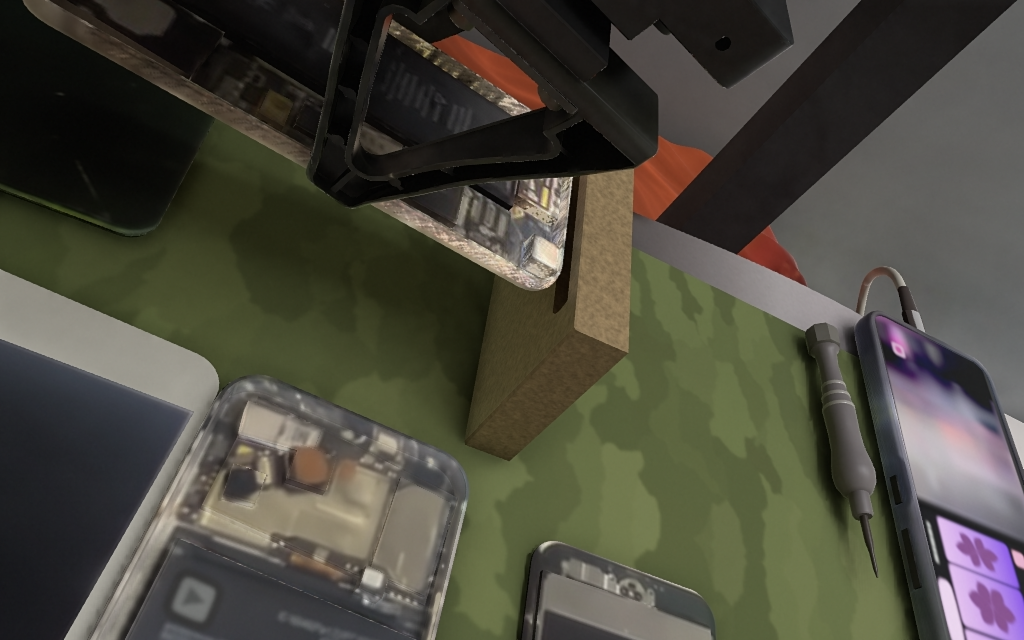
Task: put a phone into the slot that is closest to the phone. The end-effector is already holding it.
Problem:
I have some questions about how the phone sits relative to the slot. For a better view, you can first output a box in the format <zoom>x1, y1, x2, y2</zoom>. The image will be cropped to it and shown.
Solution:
<zoom>70, 0, 610, 540</zoom>
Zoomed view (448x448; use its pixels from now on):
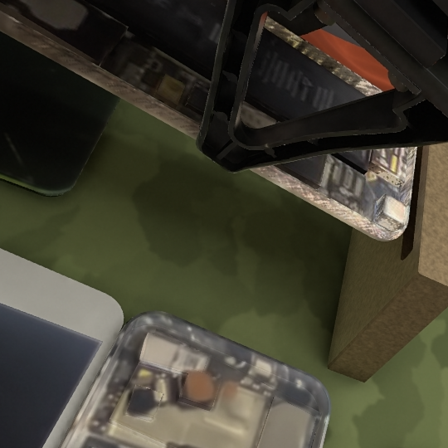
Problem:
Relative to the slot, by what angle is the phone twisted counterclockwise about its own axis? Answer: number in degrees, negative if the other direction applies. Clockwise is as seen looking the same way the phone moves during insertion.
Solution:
0
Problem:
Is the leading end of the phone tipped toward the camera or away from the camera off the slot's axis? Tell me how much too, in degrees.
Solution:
away, 4°
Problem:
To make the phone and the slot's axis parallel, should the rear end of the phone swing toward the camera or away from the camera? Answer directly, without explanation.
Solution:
away
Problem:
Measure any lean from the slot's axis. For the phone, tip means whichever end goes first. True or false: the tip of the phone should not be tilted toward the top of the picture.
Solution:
False
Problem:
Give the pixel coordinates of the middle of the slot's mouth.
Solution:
[413, 185]
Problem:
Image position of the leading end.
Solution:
[410, 179]
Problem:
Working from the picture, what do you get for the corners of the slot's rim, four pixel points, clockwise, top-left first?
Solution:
[425, 118], [412, 250], [399, 264], [414, 132]
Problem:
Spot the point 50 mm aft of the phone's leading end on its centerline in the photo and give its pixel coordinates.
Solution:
[285, 103]
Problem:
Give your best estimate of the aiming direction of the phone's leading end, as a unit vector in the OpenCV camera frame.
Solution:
[0.82, 0.44, 0.36]
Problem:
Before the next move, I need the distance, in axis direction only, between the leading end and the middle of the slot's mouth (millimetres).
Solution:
2.4 mm
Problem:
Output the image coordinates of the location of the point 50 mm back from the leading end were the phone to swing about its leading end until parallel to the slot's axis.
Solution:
[277, 115]
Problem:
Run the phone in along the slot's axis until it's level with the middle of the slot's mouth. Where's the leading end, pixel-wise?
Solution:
[416, 182]
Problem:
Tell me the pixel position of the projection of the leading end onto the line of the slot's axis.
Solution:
[408, 182]
